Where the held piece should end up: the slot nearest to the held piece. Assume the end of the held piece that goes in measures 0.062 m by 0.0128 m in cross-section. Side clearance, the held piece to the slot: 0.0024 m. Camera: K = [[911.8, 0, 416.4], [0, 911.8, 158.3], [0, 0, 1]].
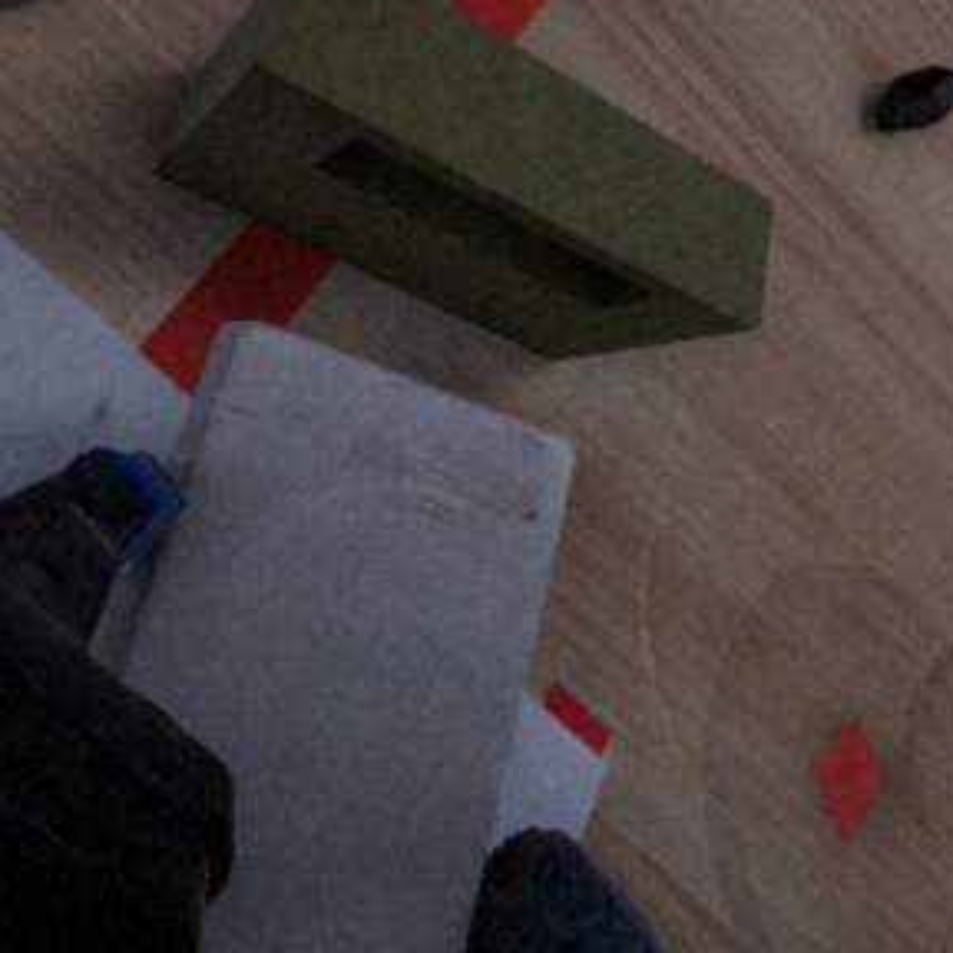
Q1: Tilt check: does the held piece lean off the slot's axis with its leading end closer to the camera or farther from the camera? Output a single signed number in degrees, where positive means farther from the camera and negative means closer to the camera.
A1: -6.2
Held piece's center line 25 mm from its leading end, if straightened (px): (364, 541)
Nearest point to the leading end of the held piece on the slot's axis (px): (446, 401)
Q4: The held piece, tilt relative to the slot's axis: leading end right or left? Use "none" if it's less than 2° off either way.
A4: none
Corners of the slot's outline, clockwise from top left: (313, 166), (355, 136), (660, 297), (598, 310)
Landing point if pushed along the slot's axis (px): (459, 206)
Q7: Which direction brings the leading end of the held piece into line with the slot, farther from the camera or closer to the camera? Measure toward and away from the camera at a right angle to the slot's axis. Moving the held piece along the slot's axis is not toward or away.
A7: Farther
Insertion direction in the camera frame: [0.27, -0.85, 0.45]
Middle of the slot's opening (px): (490, 233)
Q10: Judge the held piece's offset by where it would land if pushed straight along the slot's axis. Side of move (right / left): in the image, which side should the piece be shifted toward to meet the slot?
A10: Right
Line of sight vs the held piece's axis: 82.7°
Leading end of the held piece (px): (410, 379)
